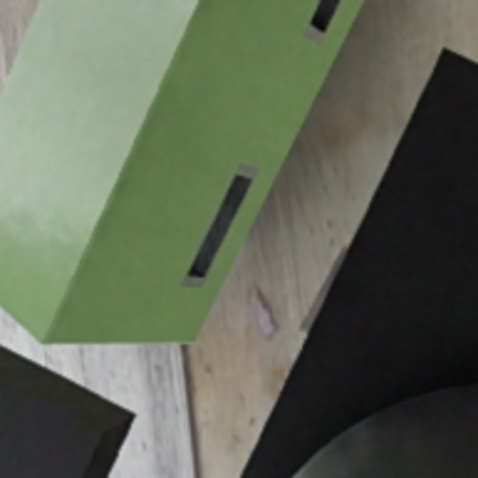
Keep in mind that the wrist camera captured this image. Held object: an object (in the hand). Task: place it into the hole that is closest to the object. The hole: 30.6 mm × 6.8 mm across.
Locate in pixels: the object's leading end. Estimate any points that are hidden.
x=324, y=286

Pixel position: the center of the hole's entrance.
x=219, y=227

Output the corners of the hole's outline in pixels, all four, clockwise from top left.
x=236, y=174, x=252, y=179, x=204, y=277, x=186, y=275

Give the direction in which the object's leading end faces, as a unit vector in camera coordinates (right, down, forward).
[-0.77, -0.51, 0.38]

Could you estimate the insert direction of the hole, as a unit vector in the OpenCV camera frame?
[-0.77, -0.50, 0.39]

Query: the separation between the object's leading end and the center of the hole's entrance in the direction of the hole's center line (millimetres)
33.1 mm

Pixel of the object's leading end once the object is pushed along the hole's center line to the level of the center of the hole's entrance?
x=238, y=226

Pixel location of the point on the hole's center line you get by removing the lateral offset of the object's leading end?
x=307, y=289

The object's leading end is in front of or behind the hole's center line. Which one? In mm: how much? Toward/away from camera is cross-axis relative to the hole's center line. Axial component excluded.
Behind, 6.2 mm
